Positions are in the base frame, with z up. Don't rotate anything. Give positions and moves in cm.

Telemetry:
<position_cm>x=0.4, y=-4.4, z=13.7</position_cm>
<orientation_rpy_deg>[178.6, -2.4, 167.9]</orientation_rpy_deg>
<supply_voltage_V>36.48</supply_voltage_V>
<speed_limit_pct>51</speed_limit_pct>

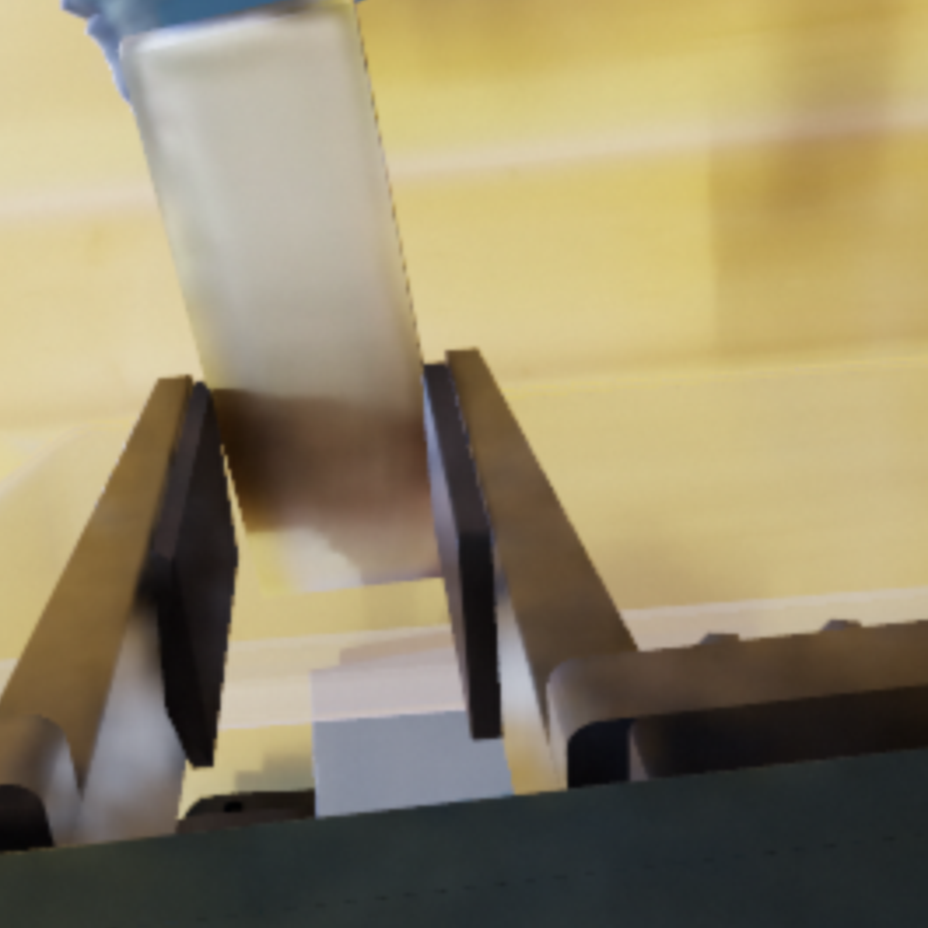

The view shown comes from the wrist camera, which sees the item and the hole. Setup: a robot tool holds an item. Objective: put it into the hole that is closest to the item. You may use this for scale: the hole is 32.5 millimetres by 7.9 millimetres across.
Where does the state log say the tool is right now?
x=0.4, y=-4.4, z=13.7
